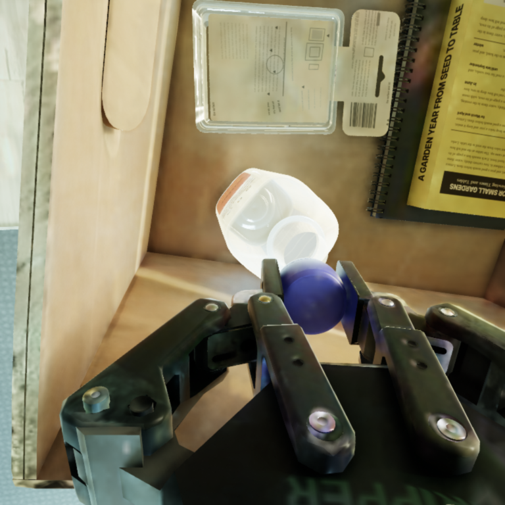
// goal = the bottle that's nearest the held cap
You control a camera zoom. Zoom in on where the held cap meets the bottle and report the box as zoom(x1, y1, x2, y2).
zoom(220, 190, 380, 350)
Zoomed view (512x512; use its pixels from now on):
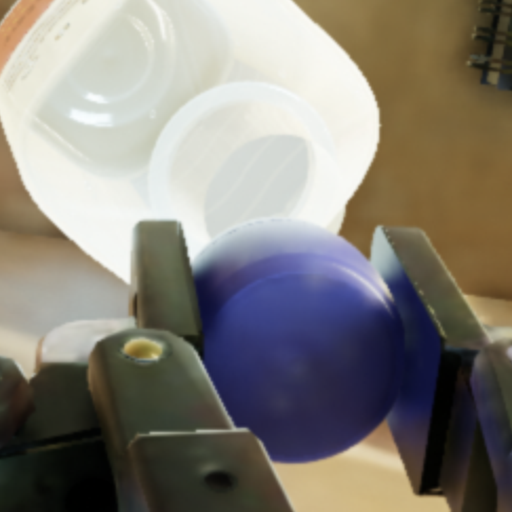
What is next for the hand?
Tilt the held cap's rear end 9° right and 3° down in the image, pivoting on its leading end. Shift the held cap 4.5 mm right and 11.7 mm up in the image. Then push it straight on.
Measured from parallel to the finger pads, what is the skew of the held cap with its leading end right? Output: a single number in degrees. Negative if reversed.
0
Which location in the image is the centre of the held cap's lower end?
(273, 311)
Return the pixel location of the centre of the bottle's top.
(276, 206)
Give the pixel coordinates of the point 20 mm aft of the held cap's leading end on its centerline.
(295, 360)
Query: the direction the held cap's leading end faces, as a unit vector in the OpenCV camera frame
[0.00, -0.22, 0.98]
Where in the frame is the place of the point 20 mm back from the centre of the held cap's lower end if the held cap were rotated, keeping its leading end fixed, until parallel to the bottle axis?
(318, 366)
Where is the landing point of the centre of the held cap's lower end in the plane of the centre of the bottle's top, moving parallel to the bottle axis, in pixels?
(245, 279)
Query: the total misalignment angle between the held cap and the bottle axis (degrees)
9°
